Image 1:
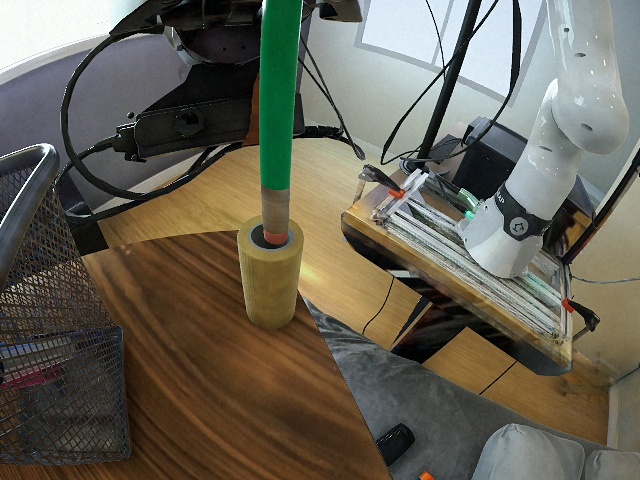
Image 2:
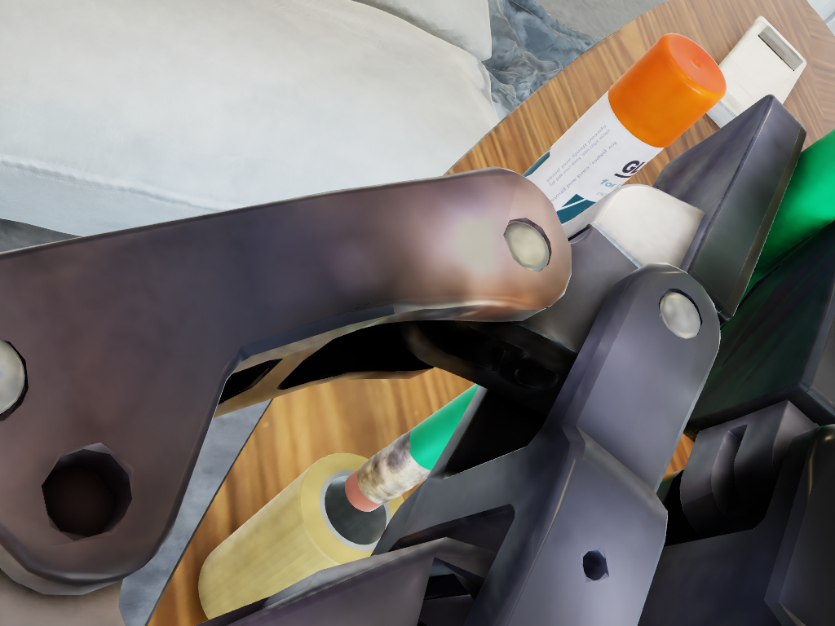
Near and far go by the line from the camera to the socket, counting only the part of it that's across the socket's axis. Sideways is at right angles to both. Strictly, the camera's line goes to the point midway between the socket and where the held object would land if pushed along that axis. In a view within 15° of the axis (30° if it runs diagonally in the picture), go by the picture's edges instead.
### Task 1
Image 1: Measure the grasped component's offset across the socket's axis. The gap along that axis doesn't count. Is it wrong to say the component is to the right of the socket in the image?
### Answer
No
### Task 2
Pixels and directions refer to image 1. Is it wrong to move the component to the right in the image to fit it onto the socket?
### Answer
Yes
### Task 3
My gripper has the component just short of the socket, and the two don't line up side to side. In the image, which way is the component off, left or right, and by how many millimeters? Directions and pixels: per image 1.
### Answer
Right, 2 mm
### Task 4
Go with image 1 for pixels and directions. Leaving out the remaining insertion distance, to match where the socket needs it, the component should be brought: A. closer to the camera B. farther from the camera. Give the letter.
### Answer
B
